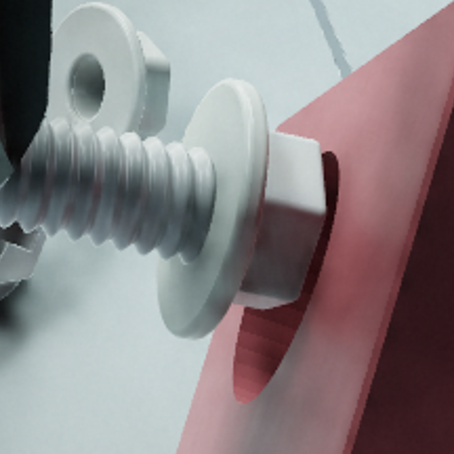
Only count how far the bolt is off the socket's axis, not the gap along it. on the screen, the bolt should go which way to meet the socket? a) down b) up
a
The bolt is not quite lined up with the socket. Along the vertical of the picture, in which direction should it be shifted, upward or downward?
Downward
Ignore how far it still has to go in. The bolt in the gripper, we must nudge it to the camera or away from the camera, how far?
Away from the camera, 6.1 mm.
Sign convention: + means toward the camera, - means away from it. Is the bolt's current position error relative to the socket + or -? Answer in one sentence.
The error is +.
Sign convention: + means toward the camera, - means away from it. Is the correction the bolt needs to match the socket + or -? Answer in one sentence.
The correction is -.
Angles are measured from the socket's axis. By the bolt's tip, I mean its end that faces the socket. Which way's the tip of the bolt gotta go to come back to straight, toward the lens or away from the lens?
Toward
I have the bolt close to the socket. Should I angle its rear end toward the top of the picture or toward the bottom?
Top
